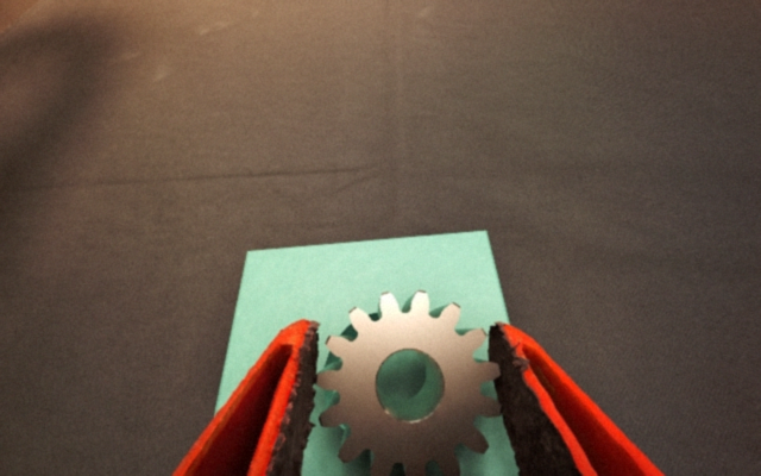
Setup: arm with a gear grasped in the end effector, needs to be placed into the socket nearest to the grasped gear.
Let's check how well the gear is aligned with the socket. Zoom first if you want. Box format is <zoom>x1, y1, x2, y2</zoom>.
<zoom>280, 186, 570, 476</zoom>
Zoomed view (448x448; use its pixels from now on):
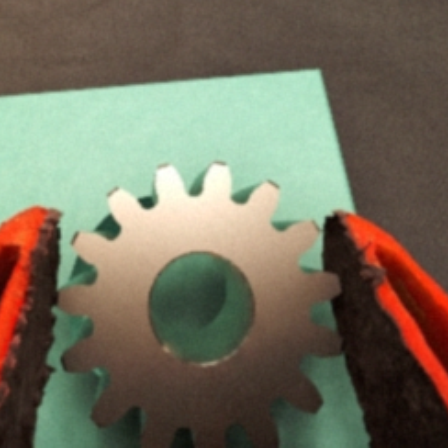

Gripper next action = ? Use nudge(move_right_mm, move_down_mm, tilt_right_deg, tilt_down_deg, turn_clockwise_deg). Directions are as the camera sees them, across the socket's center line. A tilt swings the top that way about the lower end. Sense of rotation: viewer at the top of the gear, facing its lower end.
nudge(-5.1, -3.6, -7, -20, 0)

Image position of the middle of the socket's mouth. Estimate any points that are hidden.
(166, 288)

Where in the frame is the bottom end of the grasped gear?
(186, 288)

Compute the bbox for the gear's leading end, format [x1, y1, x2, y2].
[74, 176, 297, 413]

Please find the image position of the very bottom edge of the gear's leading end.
(187, 413)

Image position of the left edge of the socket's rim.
(67, 290)

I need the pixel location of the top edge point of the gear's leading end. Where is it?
(186, 174)

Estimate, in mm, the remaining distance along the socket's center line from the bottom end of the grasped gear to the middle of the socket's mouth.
Can't tell exactly from nearly end-on: roughly 11 to 25 mm. A side view would help.

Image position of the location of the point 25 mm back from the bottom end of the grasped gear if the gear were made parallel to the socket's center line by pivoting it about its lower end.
(177, 245)

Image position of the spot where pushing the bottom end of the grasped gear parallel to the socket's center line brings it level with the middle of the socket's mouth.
(190, 305)

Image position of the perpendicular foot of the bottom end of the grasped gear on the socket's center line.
(160, 269)
